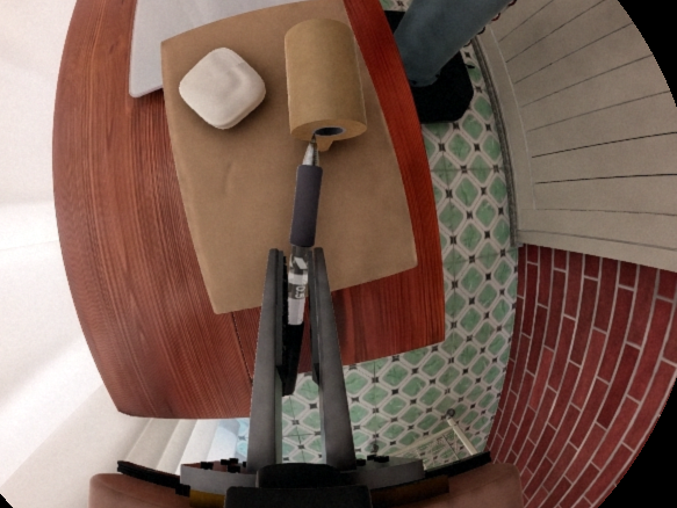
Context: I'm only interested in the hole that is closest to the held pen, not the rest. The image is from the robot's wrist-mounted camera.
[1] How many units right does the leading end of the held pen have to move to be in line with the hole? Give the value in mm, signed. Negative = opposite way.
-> 7
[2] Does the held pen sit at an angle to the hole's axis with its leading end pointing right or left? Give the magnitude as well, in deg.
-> Right, 11°
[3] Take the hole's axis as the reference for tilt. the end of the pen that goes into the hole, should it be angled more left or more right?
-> left
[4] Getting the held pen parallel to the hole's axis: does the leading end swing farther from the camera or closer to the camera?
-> Farther
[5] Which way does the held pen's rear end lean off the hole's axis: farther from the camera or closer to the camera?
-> Farther
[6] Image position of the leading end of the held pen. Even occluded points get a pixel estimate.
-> [314, 132]
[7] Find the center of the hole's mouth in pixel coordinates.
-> [329, 131]
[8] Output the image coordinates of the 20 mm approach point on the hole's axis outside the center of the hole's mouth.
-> [332, 172]
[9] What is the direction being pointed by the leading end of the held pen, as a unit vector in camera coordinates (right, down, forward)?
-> [0.11, -0.98, -0.18]
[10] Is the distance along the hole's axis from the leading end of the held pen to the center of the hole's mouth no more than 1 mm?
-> Yes
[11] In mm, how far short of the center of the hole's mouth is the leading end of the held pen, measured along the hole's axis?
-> 1 mm
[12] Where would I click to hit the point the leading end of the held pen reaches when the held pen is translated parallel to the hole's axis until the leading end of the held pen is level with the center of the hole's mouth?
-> [314, 131]
